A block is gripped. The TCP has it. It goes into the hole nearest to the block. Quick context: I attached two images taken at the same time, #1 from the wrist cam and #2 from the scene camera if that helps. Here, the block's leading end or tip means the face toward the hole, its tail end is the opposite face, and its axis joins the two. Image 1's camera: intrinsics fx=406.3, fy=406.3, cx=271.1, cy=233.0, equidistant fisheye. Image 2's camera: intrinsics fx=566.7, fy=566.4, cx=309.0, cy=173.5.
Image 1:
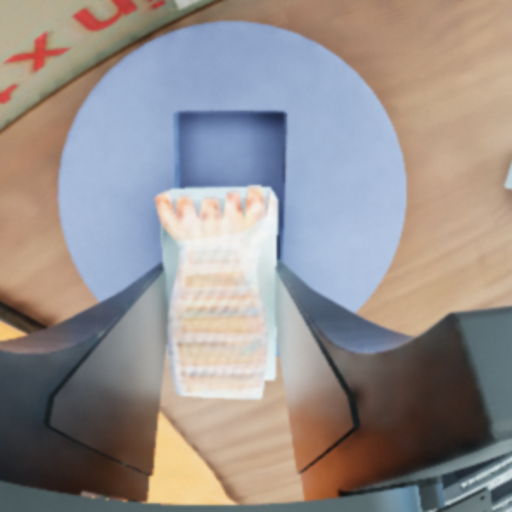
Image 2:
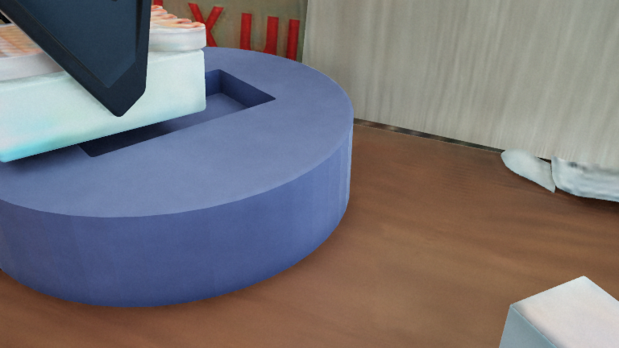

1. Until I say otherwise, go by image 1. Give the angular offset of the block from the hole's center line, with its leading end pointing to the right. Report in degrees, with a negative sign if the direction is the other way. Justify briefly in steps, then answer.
Leading end at (222, 275)
20 mm back along its center line: (221, 296)
If it were straight, that would be at (220, 299)
The difference has a component of 0.6 px to the right
At about 3.01 px/mm, that's 0.6 / 3.01 = 0.2 mm
Its tail end leans asin(0.2 / 20) = 1° that way, so its leading end points to the left
So: -1
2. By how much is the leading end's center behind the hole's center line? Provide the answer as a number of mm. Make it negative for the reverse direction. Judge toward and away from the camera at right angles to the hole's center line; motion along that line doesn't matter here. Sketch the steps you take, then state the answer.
Image 1: leading end at (222, 275), hole at (229, 208)
Image 2: leading end at (92, 114), hole at (165, 106)
Let g be the gap along the axis, d the offset away from image 1's camera, and s the offset to the right in image 1
s ≈ 0.5 mm
In image 1 it looks 25.5 mm out along the axis: 0.24 g + 0.97 d - 0.01 s = 25.5
In image 2 it looks -0.5 mm out along the axis: 0.92 g - 0.12 d - 0.38 s = -0.5
Solving: g = 3.0 mm, d = 25.6 mm
So: 25.6
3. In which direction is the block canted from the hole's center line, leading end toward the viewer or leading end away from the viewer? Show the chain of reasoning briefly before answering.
Leading end at (222, 275)
20 mm back along its center line: (221, 296)
If it were straight, that would be at (220, 299)
The difference has a component of 2.5 px toward the viewer
At about 2.68 px/mm, that's 2.5 / 2.68 = 0.9 mm
Its tail end leans asin(0.9 / 20) = 3° that way, so its leading end points away from the viewer
So: away
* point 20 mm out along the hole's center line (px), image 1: (227, 223)
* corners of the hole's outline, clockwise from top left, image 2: (46, 114), (219, 68), (277, 98), (91, 158)
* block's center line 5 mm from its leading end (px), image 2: (89, 101)
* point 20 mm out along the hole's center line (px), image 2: (158, 52)
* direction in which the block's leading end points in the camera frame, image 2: [-0.06, 0.86, 0.50]
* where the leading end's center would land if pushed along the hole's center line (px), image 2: (93, 123)
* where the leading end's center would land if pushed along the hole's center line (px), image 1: (223, 272)
